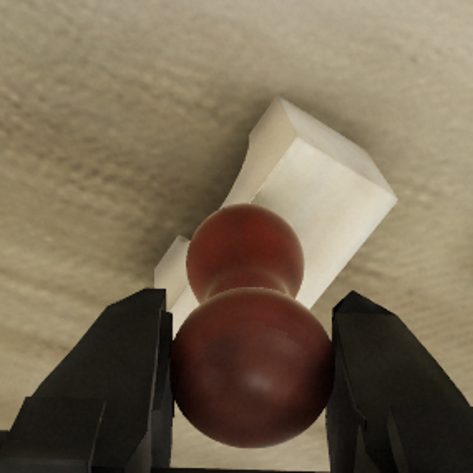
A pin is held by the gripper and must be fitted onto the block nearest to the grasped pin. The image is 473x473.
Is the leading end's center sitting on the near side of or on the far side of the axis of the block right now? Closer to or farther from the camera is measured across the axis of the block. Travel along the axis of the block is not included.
near side

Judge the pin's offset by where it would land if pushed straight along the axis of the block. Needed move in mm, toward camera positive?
-11.2 mm

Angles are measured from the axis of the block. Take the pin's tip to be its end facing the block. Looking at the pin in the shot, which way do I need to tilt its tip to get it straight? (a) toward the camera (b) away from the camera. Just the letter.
a

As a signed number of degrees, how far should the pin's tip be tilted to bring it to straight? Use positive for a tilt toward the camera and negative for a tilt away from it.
+6°

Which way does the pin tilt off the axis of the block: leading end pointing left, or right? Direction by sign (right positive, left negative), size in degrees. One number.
+4
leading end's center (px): (244, 250)
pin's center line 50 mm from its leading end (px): (252, 377)
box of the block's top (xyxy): [153, 136, 400, 381]
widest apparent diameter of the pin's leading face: 105 px
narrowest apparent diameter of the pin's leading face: 95 px
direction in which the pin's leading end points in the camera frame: [0.00, -0.37, 0.93]
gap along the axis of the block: 7.5 mm
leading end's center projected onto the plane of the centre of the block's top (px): (240, 234)
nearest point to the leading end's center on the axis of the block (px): (277, 285)
